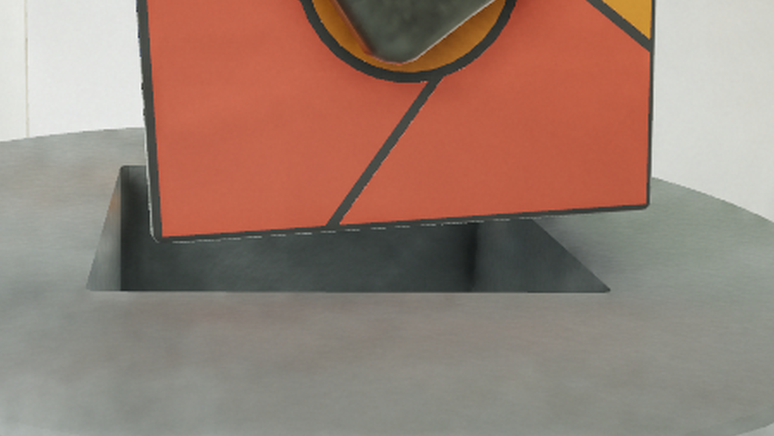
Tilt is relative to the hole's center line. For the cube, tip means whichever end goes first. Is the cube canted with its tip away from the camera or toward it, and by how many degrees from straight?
Tip toward the camera, 3°
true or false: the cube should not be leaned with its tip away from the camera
false
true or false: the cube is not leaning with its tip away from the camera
true
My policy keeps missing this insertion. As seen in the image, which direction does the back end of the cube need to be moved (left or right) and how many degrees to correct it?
Right, 5 degrees
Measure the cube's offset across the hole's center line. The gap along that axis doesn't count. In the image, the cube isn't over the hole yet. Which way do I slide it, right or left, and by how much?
Left, 4.9 mm
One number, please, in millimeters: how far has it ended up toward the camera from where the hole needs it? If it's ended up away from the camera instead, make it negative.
-1.9 mm
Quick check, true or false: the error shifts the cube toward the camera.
False
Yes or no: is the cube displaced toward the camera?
No
